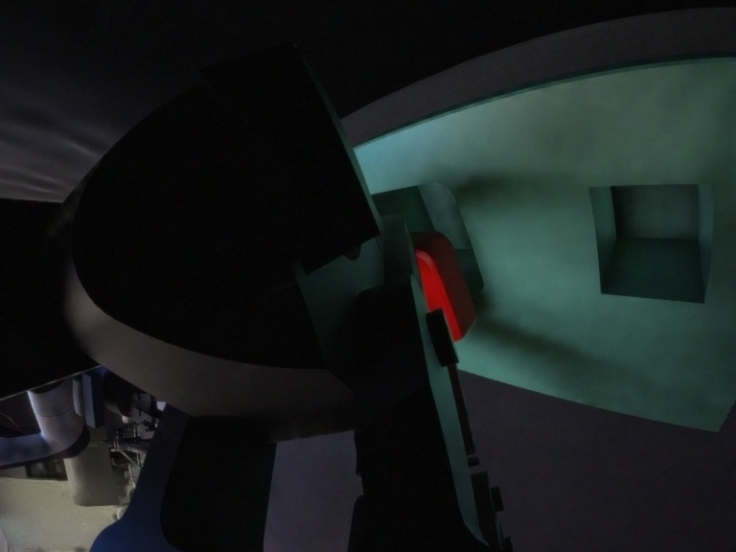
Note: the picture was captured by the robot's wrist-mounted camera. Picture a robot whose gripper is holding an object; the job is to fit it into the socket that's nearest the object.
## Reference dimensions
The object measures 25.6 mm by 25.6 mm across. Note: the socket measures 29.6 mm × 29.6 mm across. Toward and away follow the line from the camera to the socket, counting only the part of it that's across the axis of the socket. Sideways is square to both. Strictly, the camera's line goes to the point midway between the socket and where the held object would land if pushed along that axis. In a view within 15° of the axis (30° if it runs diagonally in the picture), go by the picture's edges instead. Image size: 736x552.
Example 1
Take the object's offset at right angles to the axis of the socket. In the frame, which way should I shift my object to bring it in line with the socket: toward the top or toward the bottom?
top
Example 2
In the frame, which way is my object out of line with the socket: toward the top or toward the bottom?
bottom
